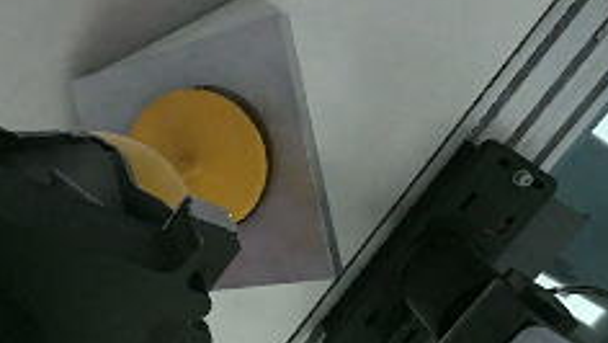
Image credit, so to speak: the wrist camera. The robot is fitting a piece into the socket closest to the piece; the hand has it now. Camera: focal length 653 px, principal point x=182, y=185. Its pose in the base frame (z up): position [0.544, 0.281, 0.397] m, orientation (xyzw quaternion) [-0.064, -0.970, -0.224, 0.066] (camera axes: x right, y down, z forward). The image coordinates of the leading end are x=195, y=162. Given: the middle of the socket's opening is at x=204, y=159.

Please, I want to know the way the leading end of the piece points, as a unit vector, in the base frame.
[-0.47, 0.19, -0.86]

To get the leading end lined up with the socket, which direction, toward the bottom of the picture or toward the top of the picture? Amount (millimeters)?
0 mm

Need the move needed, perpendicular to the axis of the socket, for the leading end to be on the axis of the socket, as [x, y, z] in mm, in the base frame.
[0.0, -0.4, -0.2]

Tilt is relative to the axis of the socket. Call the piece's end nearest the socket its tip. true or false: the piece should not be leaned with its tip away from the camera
true

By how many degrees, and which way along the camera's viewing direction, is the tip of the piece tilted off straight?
7° away from the camera

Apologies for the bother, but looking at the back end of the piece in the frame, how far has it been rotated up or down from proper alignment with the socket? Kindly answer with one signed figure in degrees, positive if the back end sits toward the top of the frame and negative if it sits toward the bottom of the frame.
-9°

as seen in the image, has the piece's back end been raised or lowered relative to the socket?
it's been lowered.
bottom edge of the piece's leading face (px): x=214, y=230
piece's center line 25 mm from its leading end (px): x=178, y=174
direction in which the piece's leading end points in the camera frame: [0.35, -0.27, 0.90]

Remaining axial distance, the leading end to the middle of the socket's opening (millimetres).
Can't tell exactly from this far: roughly 0 to 24 mm. A closer look would settle it.
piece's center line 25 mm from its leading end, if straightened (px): x=170, y=167
